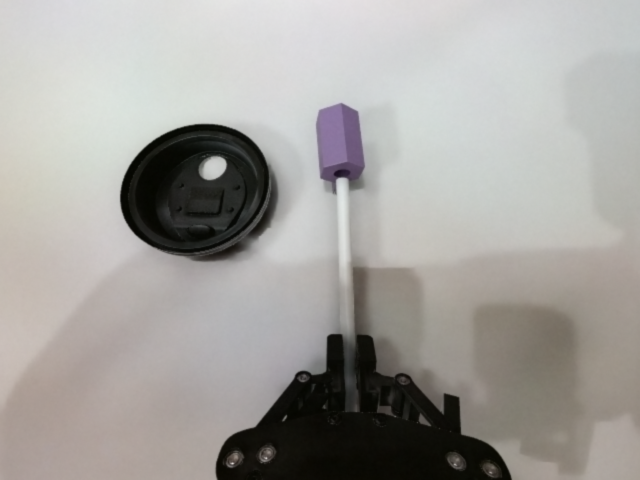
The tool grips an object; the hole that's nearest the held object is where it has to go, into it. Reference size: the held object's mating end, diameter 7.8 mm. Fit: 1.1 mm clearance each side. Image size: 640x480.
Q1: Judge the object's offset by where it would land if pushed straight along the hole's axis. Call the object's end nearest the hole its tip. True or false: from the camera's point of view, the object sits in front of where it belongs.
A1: False

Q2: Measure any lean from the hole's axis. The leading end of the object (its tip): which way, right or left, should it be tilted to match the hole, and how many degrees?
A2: Left, 3.9°

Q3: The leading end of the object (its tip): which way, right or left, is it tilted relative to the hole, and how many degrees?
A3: Right, 3.9°
